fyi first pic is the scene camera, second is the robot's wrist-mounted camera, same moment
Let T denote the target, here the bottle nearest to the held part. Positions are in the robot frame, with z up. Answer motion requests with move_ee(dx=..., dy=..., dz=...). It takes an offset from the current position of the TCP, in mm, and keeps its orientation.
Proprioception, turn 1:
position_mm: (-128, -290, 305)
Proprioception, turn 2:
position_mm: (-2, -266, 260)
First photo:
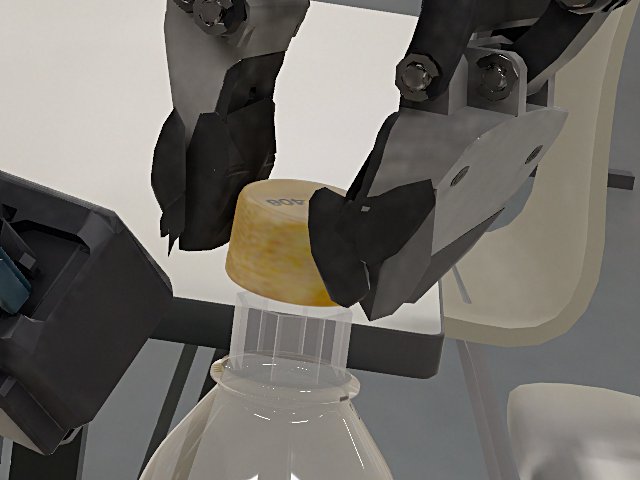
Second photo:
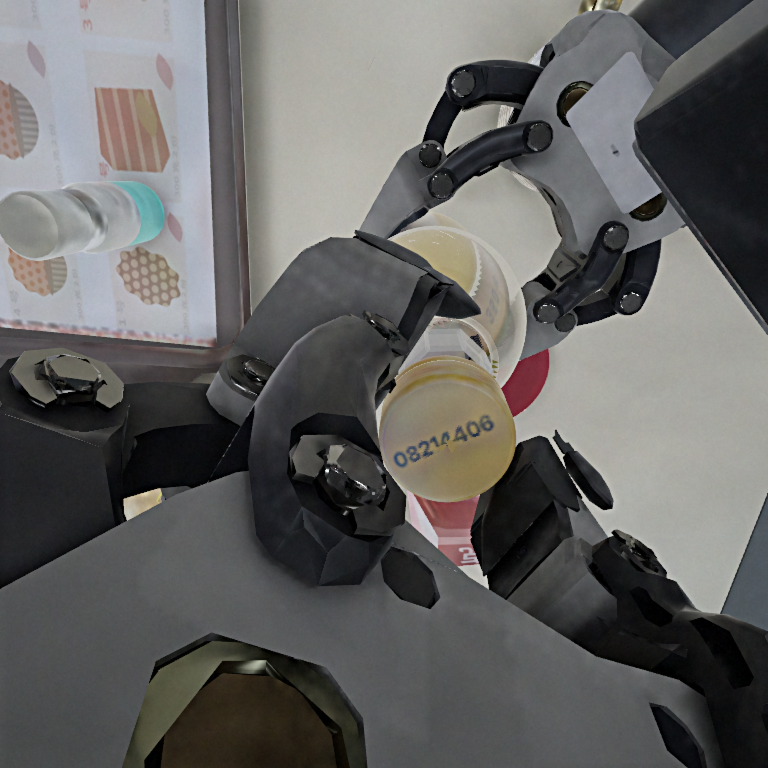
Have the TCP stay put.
move_ee(dx=0, dy=0, dz=0)
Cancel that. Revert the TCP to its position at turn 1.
move_ee(dx=-126, dy=-24, dz=45)
